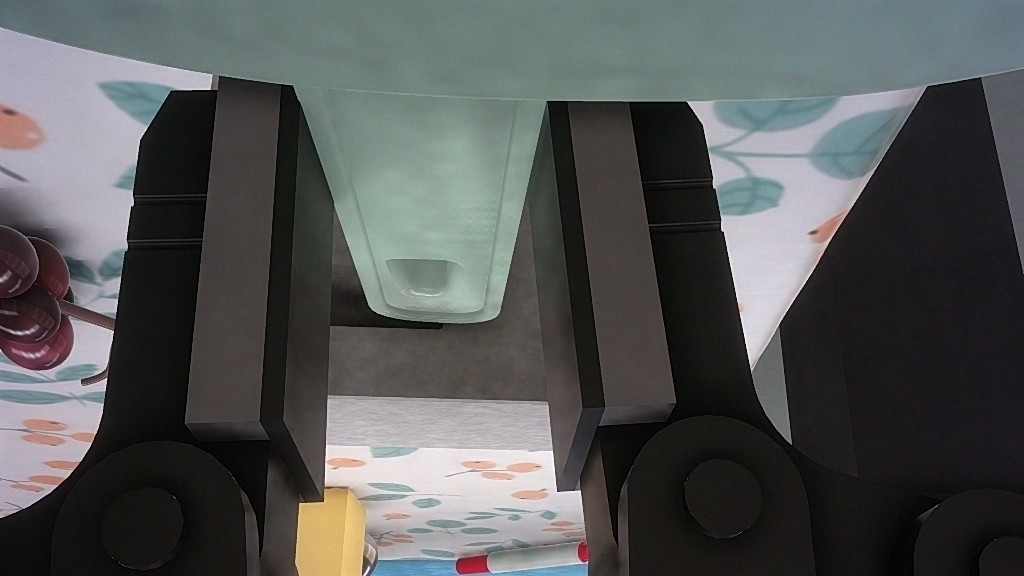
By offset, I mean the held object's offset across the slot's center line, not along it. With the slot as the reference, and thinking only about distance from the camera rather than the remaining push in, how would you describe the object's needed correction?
Further from the camera
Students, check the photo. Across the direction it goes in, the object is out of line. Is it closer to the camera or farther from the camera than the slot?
Closer
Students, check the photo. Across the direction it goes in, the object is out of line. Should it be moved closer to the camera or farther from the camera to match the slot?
Farther
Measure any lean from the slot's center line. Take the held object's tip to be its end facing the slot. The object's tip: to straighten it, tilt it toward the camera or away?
Toward, by 7.5°.
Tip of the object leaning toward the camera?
No
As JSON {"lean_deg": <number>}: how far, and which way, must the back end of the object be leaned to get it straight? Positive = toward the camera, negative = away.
{"lean_deg": -7.5}
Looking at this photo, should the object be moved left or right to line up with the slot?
It should be moved left.
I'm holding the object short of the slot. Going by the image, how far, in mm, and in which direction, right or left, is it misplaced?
9.2 mm, right
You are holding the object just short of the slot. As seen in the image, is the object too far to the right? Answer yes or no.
Yes
